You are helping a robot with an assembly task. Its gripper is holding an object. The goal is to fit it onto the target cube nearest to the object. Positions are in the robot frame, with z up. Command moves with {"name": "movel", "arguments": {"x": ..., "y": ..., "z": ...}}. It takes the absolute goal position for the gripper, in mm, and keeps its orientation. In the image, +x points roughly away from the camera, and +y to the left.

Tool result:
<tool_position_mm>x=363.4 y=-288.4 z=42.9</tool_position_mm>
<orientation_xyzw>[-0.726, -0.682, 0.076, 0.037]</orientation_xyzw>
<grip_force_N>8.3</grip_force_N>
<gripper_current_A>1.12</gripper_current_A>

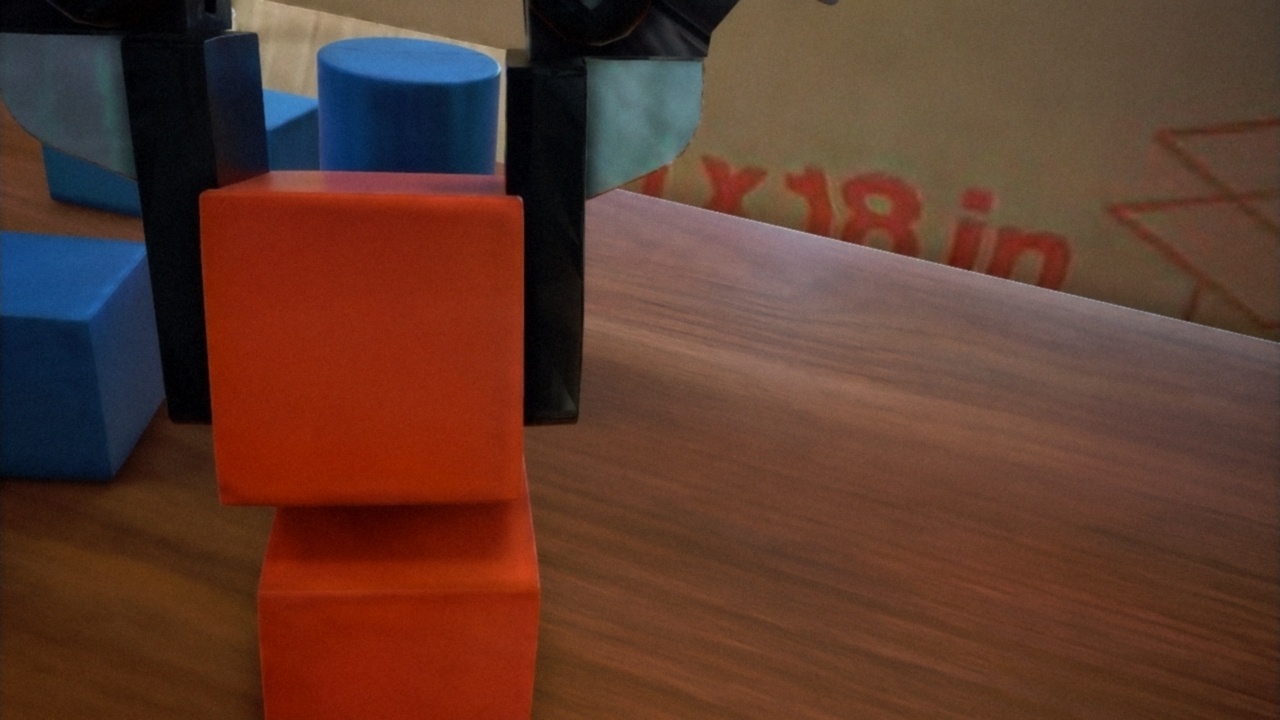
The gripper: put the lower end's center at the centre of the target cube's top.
{"name": "movel", "arguments": {"x": 364.1, "y": -290.3, "z": 36.0}}
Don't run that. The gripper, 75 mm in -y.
{"name": "movel", "arguments": {"x": 363.4, "y": -363.4, "z": 42.9}}
